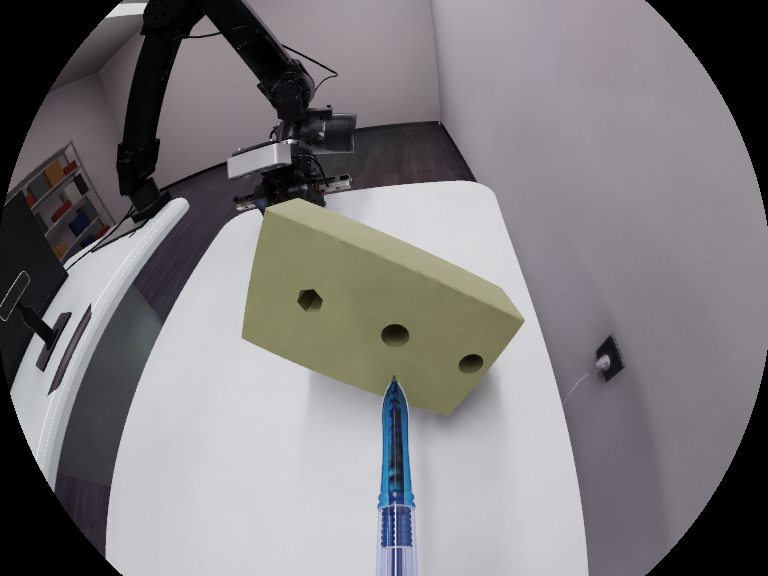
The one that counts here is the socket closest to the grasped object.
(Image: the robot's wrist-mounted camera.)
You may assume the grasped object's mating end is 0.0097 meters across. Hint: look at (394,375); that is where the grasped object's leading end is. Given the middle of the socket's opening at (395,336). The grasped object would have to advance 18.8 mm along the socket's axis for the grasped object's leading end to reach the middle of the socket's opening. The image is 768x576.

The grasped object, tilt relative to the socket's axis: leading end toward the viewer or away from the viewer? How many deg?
0 deg
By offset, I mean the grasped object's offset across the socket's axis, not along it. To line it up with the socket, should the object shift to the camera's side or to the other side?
the camera's side
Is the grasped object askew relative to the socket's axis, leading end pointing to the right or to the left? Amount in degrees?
Left, 3 deg
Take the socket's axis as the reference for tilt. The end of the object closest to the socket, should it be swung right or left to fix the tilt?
It should be swung right.
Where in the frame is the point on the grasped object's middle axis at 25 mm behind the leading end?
(395,424)
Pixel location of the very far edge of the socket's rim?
(394,347)
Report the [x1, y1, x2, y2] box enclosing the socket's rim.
[381, 324, 409, 347]
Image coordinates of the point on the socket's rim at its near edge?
(395,324)
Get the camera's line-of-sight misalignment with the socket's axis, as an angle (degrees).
35 deg
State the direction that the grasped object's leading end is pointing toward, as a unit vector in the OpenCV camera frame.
[0.01, -0.42, 0.91]
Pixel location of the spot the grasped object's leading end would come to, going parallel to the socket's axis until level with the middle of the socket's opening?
(395,347)
